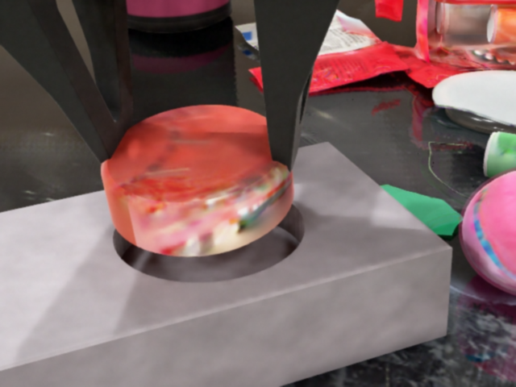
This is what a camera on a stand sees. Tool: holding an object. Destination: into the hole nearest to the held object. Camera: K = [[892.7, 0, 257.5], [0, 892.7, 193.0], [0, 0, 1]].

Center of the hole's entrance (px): (209, 228)
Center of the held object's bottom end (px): (202, 202)
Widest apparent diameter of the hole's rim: 192 px
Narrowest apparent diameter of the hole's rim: 97 px
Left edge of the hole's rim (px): (112, 236)
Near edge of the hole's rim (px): (213, 281)
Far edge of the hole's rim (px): (205, 184)
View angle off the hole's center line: 60°
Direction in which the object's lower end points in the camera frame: [0.09, 0.81, 0.58]
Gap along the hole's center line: 6 mm
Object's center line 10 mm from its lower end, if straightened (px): (200, 171)
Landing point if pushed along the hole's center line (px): (204, 221)
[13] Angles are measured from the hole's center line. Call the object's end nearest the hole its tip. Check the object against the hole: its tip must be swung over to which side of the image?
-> Left
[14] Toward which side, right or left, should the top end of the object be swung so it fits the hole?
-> right
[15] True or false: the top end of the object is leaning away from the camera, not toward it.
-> False
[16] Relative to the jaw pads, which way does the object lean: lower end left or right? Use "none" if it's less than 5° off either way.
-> none
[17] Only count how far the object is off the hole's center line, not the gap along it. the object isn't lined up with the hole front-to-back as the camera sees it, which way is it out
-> back, away from the camera
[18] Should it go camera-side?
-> Yes.
